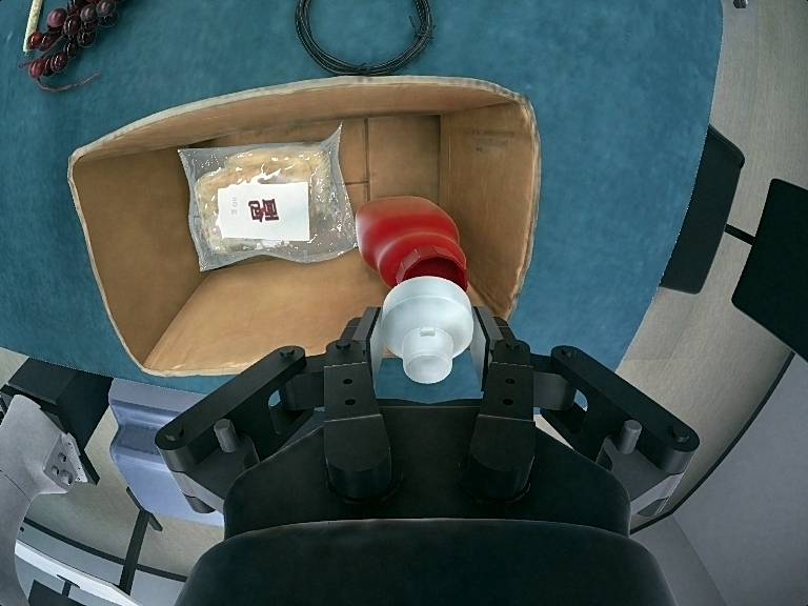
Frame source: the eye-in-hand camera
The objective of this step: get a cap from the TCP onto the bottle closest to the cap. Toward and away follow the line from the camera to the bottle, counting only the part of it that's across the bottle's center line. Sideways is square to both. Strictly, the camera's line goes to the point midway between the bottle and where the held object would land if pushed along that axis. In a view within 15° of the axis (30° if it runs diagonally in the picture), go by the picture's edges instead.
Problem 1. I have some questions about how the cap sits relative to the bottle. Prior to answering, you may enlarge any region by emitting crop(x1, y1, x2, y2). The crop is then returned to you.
crop(350, 240, 530, 420)
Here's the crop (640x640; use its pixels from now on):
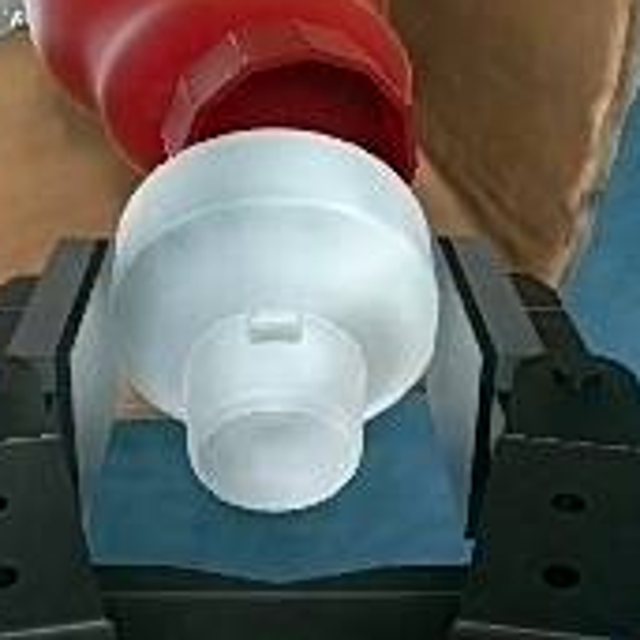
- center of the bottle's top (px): (299, 167)
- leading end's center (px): (273, 255)
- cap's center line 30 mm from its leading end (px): (274, 426)
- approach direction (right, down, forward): [-0.16, -0.47, 0.87]
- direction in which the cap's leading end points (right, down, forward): [0.04, -0.63, 0.78]
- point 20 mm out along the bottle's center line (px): (336, 234)
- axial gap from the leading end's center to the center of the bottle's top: 15.3 mm
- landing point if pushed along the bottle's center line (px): (250, 203)
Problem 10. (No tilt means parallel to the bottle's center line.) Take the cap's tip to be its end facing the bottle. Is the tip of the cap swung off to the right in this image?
Yes.
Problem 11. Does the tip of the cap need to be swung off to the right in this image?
No.
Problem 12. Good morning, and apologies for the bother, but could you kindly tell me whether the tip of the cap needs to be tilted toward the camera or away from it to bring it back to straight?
Away
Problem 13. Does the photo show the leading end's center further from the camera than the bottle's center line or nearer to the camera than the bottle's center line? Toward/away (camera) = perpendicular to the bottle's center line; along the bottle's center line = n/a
further
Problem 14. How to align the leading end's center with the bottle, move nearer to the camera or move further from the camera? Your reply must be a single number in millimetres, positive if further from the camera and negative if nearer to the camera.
-1.7
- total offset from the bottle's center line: 8.8 mm
